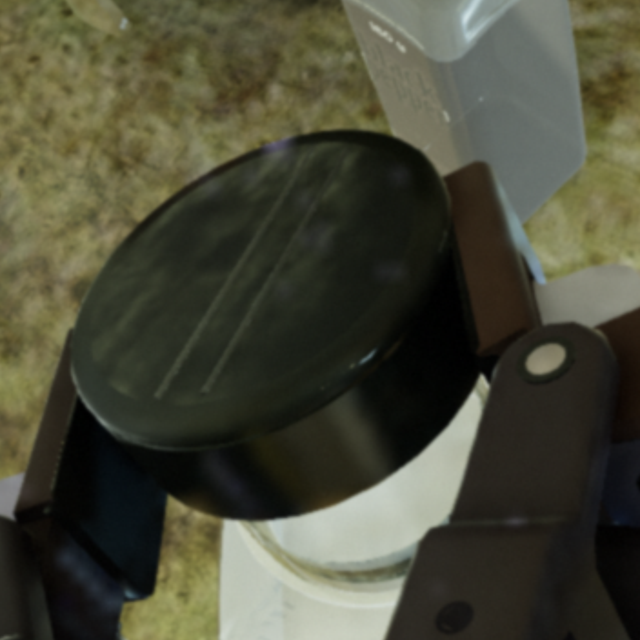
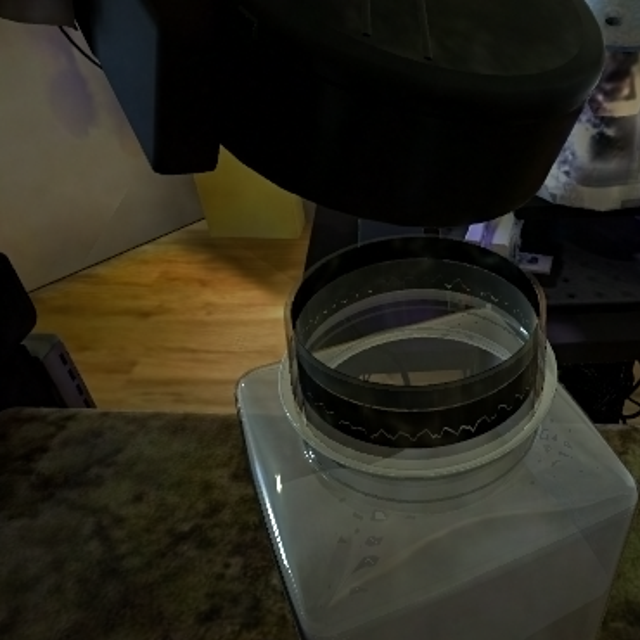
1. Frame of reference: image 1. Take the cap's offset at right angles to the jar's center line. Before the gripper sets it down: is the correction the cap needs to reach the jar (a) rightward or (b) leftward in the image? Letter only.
b
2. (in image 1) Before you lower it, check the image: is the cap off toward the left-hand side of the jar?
No
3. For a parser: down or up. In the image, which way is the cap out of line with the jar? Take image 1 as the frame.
down
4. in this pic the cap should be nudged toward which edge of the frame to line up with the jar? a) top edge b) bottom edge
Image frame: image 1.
a
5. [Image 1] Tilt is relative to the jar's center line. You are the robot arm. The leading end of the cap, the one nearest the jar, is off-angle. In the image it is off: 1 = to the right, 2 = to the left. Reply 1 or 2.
1
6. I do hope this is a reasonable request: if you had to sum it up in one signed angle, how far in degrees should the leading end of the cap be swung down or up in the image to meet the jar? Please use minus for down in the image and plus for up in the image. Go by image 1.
+18°
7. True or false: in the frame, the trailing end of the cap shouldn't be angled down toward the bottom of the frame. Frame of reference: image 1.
False
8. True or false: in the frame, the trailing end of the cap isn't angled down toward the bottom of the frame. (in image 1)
True
